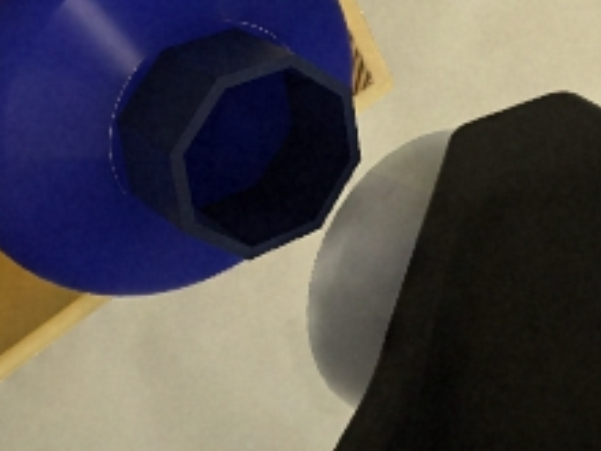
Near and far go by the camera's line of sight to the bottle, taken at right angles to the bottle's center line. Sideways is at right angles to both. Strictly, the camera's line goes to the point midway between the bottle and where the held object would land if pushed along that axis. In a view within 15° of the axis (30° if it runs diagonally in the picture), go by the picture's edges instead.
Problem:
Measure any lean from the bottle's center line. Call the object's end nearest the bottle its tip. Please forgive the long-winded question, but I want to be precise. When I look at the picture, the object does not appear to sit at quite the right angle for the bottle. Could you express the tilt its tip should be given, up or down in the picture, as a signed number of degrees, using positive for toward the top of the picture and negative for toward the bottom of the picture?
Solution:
+4.1°
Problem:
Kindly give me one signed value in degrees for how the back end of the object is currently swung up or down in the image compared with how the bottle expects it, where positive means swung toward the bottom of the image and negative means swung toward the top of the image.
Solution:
-4.1°
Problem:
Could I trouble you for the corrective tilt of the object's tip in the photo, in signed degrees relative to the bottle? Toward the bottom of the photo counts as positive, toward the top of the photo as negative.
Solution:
-4.1°
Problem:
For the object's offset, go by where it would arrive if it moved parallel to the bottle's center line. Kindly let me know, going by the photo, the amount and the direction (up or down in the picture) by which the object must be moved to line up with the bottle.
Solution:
Up, 2 mm
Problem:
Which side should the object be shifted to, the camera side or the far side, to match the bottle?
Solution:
The camera side, 6 mm.
